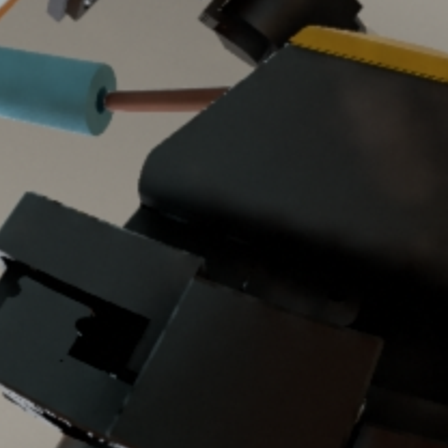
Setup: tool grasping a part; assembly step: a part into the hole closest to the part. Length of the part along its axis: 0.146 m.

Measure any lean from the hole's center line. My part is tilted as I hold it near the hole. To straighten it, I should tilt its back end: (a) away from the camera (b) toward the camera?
b
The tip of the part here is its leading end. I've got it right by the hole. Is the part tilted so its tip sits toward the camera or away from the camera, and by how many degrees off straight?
Tip toward the camera, 11°
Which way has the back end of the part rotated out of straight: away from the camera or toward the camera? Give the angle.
Away from the camera, 11°
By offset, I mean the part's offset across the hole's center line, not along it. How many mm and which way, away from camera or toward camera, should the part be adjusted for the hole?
2 mm away from the camera.
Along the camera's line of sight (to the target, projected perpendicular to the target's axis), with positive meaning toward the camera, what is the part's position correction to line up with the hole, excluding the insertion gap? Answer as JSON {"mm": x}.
{"mm": -2}
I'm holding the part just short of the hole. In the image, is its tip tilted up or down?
Down
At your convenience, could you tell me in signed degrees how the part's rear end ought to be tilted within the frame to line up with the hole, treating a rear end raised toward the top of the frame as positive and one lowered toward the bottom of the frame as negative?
-9°
